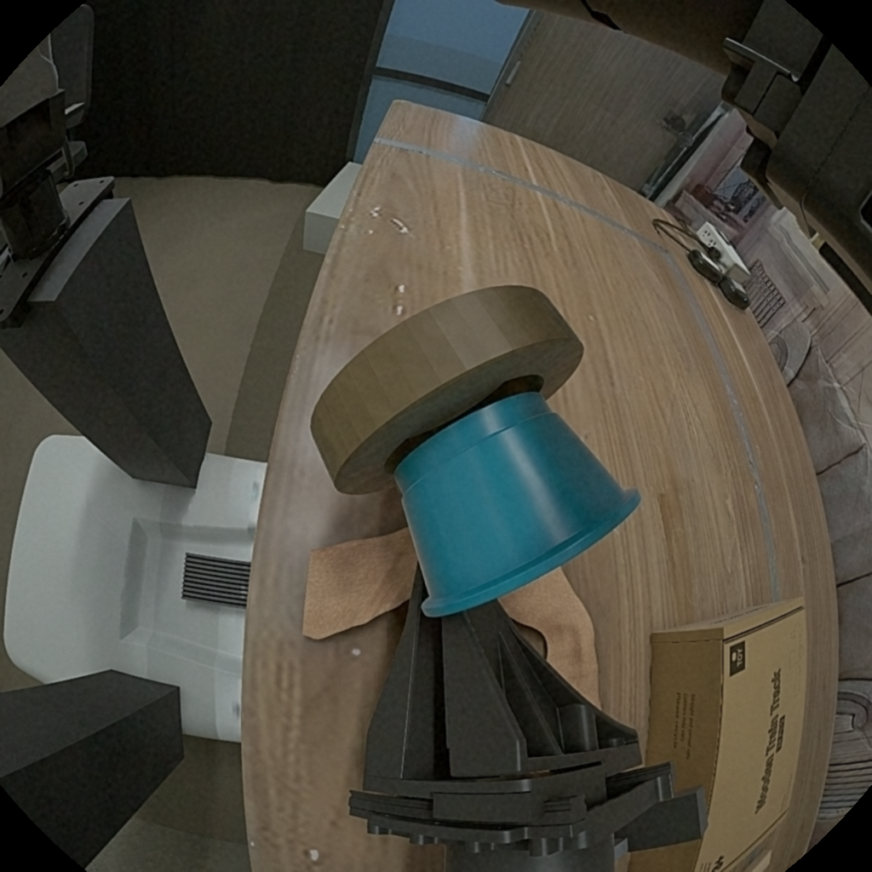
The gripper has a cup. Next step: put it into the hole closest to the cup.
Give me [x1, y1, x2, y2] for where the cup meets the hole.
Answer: [260, 240, 590, 570]
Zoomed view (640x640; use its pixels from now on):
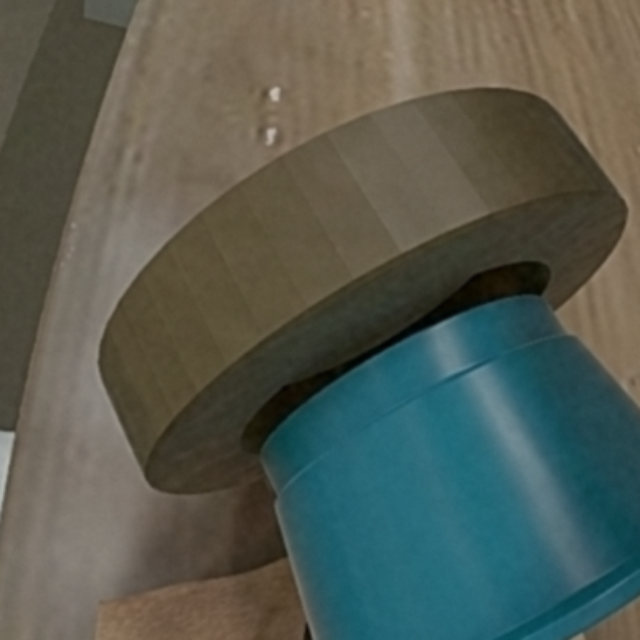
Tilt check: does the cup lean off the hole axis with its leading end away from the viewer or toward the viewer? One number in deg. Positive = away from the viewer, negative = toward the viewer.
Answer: 1
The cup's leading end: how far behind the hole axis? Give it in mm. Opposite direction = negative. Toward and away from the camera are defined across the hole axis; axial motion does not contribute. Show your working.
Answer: Leading end at (407, 387), hole at (400, 366)
Gap along the axis ≈ 4.5 mm
Pushed straight in, it lands at (394, 364)
Its miss has a component of 4.2 px toward the viewer
Scale that way ≈ 1.31 px/mm
Offset = 4.2 / 1.31 = 3.2 mm
=> -3.2
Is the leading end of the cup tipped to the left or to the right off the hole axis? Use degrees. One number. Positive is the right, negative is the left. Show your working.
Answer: Leading end at (407, 387)
30 mm back along its center line: (494, 546)
If it were straight, that would be at (496, 545)
The difference has a component of 2.8 px to the left
At about 6.19 px/mm, that's 2.8 / 6.19 = 0.5 mm
Its tail end leans asin(0.5 / 30) = 1° that way, so its leading end points to the right
=> 1
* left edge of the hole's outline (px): (249, 453)
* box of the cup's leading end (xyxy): [259, 294, 546, 466]
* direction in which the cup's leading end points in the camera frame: [-0.45, -0.85, 0.26]
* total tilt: 2°
